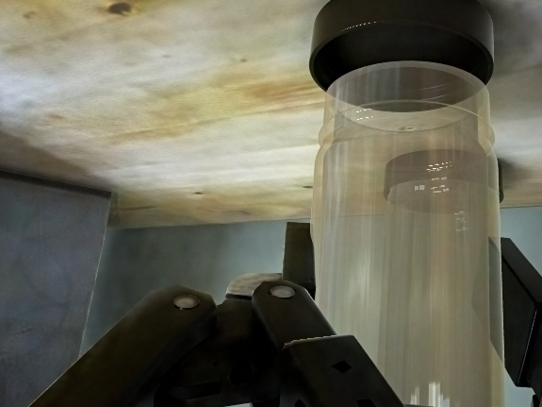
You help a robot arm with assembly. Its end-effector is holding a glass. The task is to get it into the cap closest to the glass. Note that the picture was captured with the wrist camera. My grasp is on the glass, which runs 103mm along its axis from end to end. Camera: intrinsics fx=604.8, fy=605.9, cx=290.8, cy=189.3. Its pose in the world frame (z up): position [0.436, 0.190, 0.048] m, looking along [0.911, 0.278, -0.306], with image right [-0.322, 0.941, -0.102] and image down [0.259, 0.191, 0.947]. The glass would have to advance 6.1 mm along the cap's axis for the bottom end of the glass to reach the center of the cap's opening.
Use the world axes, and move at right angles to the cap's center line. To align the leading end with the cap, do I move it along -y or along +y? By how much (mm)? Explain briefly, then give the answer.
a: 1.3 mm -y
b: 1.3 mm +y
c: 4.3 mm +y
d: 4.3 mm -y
Move right ≈ -2.1 mm, along [-0.46, 0.89, 0.00]
Move farther from the camera ≈ -5.2 mm, along [0.89, 0.46, 0.00]
y: -2.1 × 0.89 + -5.2 × 0.46 = -4.3 mm
Answer: d
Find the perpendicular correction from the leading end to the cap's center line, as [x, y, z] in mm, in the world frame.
[-3.6, -4.3, 0.0]
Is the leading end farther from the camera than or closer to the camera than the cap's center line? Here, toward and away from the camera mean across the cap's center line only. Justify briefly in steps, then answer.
Leading end at [404, 102], cap at [398, 72]
Gap along the axis ≈ 6.1 mm
Pushed straight in, it lands at [405, 82]
Its miss has a component of 9.3 px farther from the camera
Scale that way ≈ 1.78 px/mm
Offset = 9.3 / 1.78 = 5.2 mm
Answer: farther
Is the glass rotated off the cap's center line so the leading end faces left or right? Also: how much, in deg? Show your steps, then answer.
Leading end at [404, 102]
50 mm back along its center line: [401, 281]
If it were straight, that would be at [396, 281]
The difference has a component of 5.6 px right
At about 4.03 px/mm, that's 5.6 / 4.03 = 1.4 mm
Its tail end leans asin(1.4 / 50) = 2° that way, so its leading end points left
Answer: 2 deg left
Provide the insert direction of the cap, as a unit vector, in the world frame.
[0.00, 0.00, -1.00]
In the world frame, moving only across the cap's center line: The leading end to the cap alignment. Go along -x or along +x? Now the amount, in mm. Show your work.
Move right ≈ -2.1 mm, along [-0.46, 0.89, 0.00]
Move farther from the camera ≈ -5.2 mm, along [0.89, 0.46, 0.00]
x: -2.1 × -0.46 + -5.2 × 0.89 = -3.7 mm
Answer: 3.7 mm -x
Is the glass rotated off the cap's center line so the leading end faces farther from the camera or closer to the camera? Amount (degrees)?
0 deg
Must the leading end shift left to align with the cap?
yes
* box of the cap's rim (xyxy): [313, 23, 488, 110]
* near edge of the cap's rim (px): [400, 23]
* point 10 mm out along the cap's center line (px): [396, 106]
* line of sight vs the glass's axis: 63 deg
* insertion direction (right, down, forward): [0.10, -0.95, 0.31]
